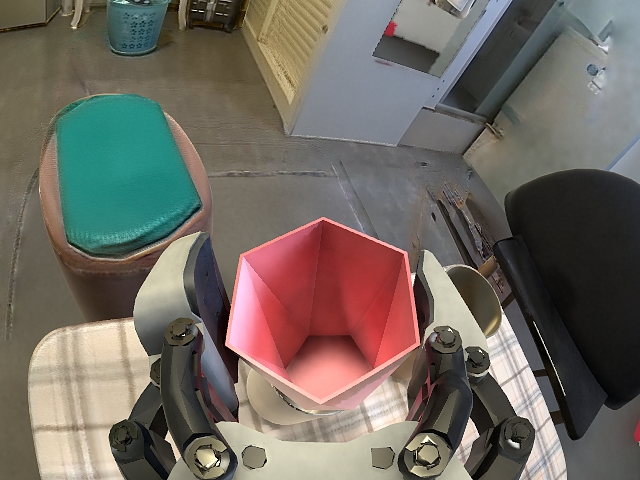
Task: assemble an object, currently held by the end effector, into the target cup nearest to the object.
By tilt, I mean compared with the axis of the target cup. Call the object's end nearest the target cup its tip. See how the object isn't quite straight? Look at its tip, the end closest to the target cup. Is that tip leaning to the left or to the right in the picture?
Right
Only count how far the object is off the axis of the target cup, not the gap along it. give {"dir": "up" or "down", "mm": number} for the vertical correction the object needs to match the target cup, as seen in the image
{"dir": "up", "mm": 11.2}
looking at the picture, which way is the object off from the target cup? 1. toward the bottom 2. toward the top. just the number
1
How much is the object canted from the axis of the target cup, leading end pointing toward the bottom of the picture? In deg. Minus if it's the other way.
1
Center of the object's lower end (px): [329, 371]
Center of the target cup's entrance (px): [319, 362]
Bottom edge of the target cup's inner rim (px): [319, 414]
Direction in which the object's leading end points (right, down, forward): [0.05, 0.61, 0.79]
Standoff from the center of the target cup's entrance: 18.6 mm
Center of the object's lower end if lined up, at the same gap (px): [329, 354]
